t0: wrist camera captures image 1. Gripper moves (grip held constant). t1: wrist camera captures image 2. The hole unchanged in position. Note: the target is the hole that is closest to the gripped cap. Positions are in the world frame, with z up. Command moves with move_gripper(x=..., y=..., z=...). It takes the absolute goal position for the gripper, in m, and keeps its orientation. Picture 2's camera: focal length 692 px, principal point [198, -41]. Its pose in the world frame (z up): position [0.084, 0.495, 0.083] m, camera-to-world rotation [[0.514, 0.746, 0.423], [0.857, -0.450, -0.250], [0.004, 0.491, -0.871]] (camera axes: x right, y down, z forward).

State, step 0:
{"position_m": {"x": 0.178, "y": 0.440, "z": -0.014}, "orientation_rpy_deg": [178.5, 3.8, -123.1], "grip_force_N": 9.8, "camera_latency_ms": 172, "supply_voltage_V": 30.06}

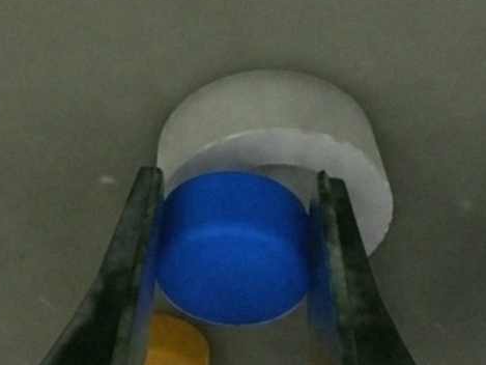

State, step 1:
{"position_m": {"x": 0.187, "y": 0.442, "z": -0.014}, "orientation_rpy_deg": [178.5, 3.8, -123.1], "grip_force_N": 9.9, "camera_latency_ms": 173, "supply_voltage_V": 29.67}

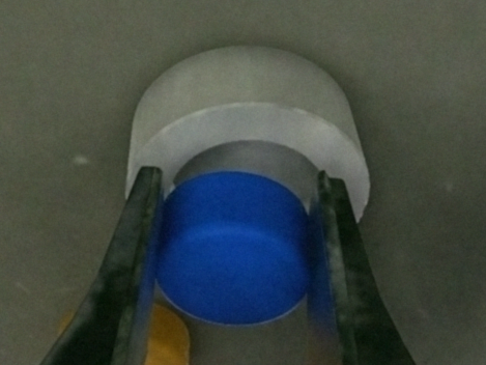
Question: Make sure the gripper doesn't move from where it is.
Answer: move_gripper(x=0.187, y=0.442, z=-0.014)
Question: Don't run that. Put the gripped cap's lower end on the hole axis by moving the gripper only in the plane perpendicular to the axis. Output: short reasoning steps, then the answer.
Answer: Now at {"x": 0.187, "y": 0.442, "z": -0.014}
Move by {"x": 0.005, "y": 0.001, "z": 0.000}
x: 0.187 + 0.005 = 0.192
y: 0.442 + 0.001 = 0.443
z: -0.014 + 0.000 = -0.014
So: move_gripper(x=0.192, y=0.443, z=-0.014)
